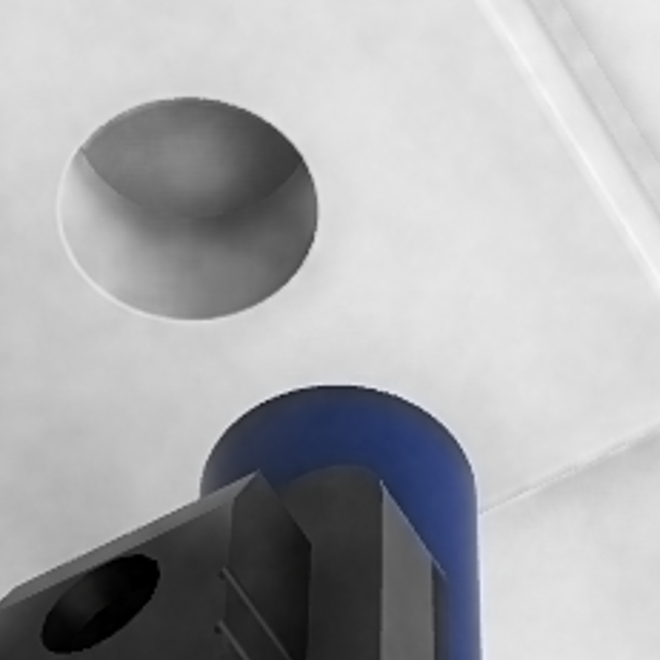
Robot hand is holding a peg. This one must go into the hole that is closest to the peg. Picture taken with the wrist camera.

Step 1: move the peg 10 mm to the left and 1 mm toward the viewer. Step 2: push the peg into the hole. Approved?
Yes. It's already straight, so go ahead.
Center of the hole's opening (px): x=188, y=212
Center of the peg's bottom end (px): x=338, y=496
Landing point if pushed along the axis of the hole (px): x=332, y=232
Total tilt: 1.7 deg
